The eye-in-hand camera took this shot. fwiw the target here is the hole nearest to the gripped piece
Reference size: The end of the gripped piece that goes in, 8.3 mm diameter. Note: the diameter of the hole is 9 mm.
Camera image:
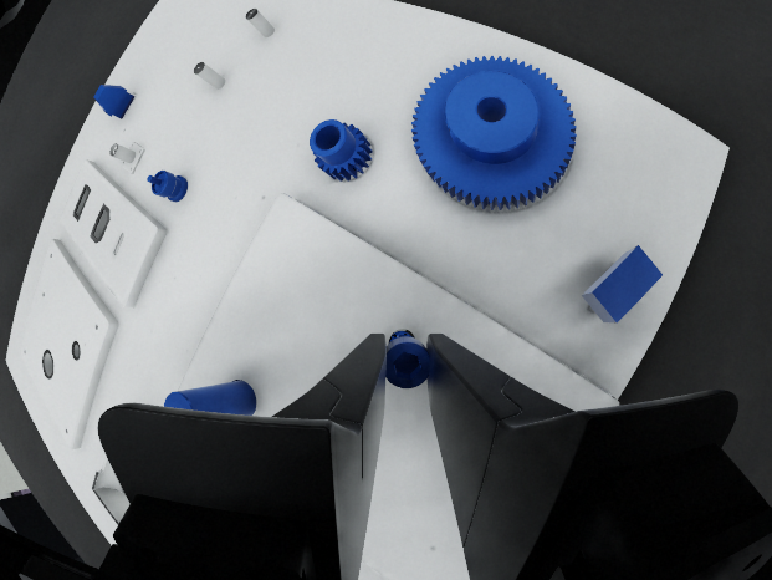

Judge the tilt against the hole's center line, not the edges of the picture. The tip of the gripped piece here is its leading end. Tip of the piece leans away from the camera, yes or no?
Yes
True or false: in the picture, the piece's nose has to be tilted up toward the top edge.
False
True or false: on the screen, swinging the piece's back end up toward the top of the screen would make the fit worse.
False
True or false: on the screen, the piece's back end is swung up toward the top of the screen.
False
